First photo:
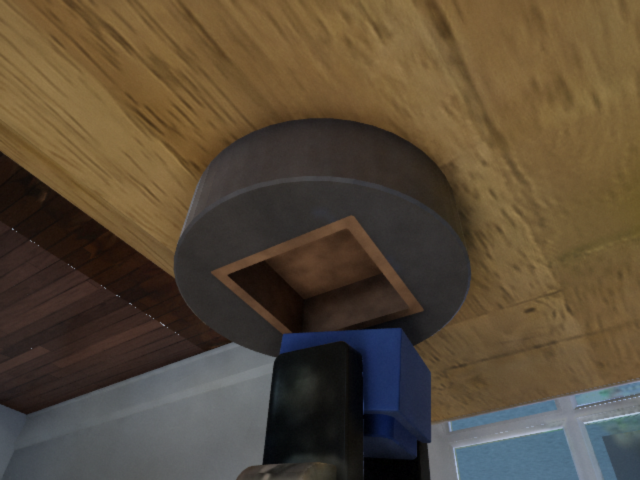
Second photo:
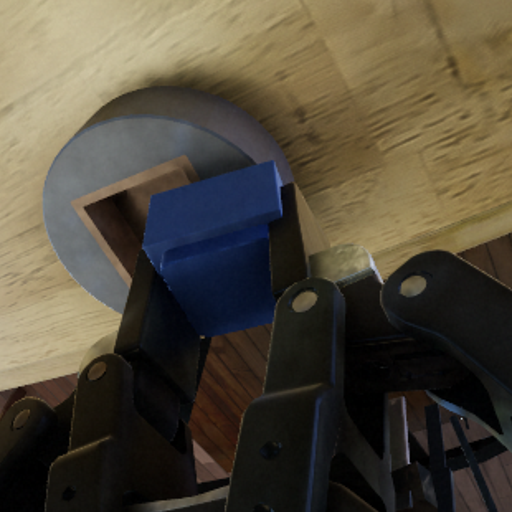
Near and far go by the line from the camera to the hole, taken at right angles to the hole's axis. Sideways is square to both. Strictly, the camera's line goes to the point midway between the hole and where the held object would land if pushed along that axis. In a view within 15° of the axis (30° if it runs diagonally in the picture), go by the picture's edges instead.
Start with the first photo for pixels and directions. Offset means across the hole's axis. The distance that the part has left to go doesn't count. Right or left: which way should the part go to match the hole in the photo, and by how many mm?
Left, 10.3 mm

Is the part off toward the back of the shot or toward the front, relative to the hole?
Toward the back

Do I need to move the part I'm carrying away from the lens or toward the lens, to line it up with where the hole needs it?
I need to move it toward the lens.

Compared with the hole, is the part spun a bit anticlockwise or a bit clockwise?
clockwise

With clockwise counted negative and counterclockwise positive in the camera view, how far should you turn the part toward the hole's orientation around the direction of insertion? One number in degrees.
+9°

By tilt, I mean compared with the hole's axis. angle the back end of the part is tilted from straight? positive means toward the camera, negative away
-11°

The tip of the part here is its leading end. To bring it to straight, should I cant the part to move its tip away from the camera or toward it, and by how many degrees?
Tip away from the camera, 11°

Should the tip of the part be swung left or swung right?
It should be swung left.
